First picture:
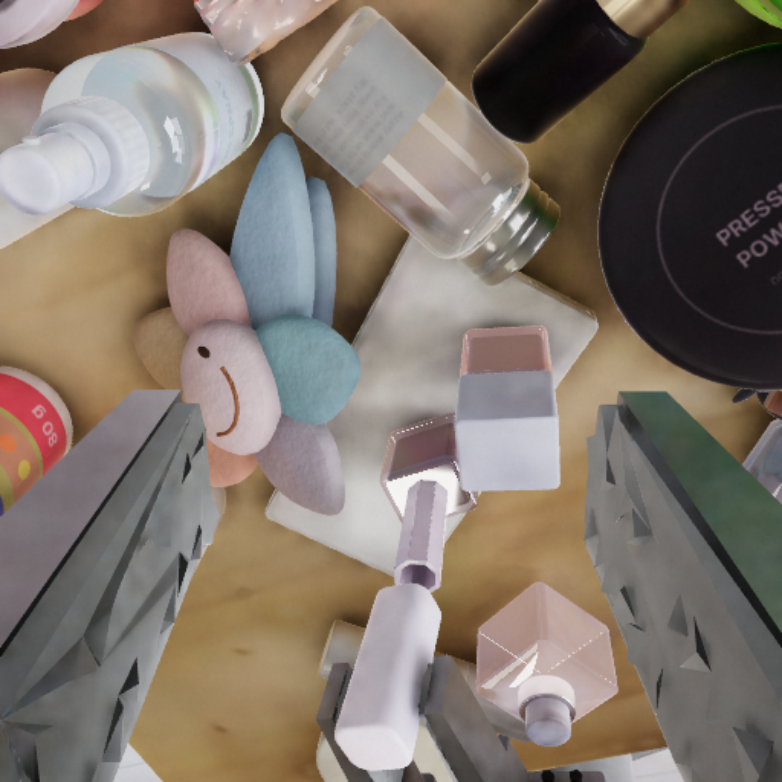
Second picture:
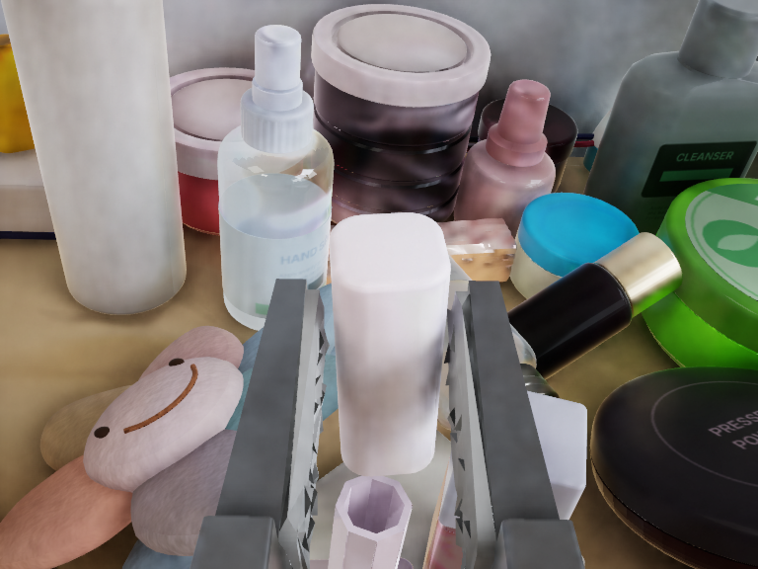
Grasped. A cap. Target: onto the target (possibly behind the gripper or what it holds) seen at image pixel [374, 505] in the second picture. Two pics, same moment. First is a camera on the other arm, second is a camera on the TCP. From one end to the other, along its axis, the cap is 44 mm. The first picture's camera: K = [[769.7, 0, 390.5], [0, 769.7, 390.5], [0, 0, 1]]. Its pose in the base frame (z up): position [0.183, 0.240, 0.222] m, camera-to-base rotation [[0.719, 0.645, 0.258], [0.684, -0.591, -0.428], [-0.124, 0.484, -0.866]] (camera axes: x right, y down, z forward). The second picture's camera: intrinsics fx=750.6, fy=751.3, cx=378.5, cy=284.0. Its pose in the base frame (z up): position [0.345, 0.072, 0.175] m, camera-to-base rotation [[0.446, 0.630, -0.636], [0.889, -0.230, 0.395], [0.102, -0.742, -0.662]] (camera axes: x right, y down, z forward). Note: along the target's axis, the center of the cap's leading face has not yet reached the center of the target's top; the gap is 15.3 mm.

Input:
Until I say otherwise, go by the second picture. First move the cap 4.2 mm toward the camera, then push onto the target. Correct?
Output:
No. Tilt the cap's tail end 6° right, pivoting on its leading end. Then make that move, and slide it straight on.
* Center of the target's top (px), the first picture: [417, 578]
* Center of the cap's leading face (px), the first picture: [408, 605]
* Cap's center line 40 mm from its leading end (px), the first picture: [375, 736]
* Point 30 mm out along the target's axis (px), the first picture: [406, 658]
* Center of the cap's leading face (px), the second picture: [386, 436]
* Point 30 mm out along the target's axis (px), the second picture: [392, 401]
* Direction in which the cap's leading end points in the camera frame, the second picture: [0.00, 0.74, 0.68]
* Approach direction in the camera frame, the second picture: [-0.10, 0.74, 0.66]
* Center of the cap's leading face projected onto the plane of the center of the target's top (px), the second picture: [377, 486]
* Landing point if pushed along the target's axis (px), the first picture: [414, 567]
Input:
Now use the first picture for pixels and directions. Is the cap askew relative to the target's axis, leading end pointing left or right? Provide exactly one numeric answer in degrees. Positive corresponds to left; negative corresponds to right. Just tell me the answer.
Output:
-5
